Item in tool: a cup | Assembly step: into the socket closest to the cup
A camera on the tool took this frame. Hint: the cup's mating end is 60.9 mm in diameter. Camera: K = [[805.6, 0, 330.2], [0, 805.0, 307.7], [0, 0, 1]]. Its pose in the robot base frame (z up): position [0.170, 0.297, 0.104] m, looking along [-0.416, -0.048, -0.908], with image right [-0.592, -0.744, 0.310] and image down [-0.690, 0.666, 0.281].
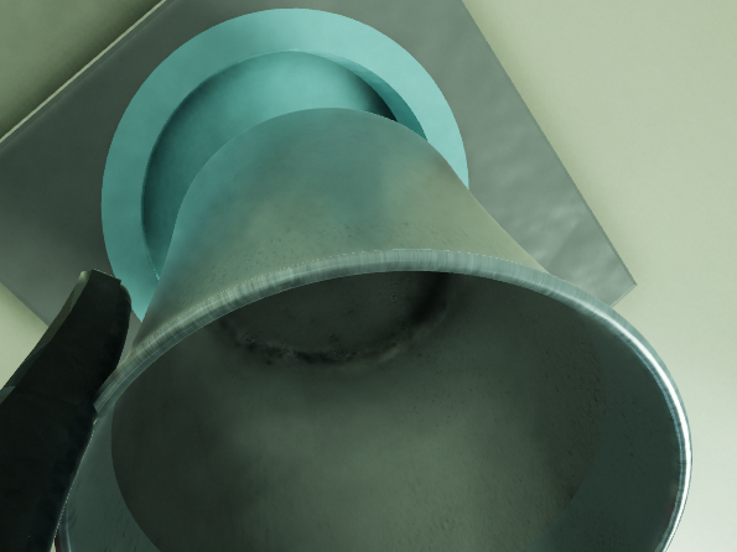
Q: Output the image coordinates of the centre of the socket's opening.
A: [298, 210]
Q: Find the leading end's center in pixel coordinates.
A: [323, 245]
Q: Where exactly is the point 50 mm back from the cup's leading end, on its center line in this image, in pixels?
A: [353, 394]
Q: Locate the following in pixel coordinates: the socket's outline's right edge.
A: [438, 202]
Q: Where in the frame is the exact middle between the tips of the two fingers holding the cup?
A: [355, 419]
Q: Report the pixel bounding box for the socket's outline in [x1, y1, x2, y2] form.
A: [141, 50, 437, 355]
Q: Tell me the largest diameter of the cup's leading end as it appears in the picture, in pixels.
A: 281 px
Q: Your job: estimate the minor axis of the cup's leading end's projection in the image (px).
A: 250 px
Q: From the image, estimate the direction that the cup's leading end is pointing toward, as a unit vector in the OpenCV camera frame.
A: [-0.10, -0.52, 0.85]
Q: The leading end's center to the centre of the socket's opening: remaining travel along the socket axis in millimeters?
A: 11.8 mm
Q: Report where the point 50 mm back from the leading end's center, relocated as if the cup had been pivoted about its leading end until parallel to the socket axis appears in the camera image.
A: [425, 317]
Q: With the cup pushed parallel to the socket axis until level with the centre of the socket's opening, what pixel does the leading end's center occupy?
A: [307, 234]
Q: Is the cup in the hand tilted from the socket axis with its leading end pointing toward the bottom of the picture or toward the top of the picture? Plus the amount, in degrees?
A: up, 14°
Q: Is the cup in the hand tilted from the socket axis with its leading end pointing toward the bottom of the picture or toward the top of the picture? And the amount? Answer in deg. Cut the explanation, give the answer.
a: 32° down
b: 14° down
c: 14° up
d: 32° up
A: c
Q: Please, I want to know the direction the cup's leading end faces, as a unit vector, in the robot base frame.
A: [0.06, -0.31, -0.95]
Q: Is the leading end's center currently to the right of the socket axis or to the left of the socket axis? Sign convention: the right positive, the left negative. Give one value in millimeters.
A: +2.0
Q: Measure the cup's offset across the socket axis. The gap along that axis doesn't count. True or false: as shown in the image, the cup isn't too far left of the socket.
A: True
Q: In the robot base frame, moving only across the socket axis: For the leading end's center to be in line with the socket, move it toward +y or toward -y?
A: -y
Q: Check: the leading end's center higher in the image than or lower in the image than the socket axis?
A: lower
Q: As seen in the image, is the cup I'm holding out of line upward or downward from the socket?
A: downward
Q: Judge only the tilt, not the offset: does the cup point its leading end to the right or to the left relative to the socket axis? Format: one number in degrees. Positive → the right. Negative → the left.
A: +12
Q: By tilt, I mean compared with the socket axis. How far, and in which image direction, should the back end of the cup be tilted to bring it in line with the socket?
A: 12° to the right
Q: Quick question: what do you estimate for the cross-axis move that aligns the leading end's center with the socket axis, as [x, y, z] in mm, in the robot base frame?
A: [5.5, -1.8, 0.0]
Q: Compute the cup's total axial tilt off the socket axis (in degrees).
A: 19°
